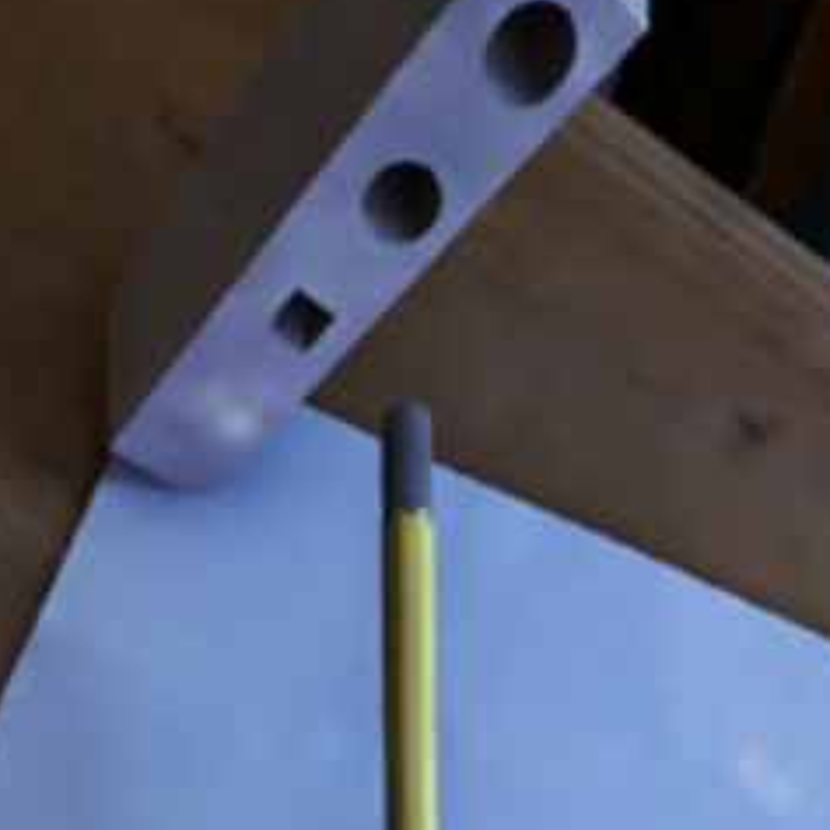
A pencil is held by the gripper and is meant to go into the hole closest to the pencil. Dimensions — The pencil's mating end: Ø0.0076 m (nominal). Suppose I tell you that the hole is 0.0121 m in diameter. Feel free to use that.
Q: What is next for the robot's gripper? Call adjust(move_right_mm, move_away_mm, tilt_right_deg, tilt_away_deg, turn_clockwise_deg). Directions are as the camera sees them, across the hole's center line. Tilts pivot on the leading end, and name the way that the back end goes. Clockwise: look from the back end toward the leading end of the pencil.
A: adjust(-0.3, 2.7, 0, -7, 0)
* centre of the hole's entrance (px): (401,204)
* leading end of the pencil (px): (405,418)
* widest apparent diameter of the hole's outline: 89 px
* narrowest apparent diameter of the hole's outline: 77 px
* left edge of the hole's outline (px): (360,210)
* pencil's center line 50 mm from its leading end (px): (409,776)
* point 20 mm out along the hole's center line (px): (402,336)
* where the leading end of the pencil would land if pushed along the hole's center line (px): (403,185)
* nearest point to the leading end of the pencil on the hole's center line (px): (403,433)
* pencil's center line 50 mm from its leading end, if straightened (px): (407,759)
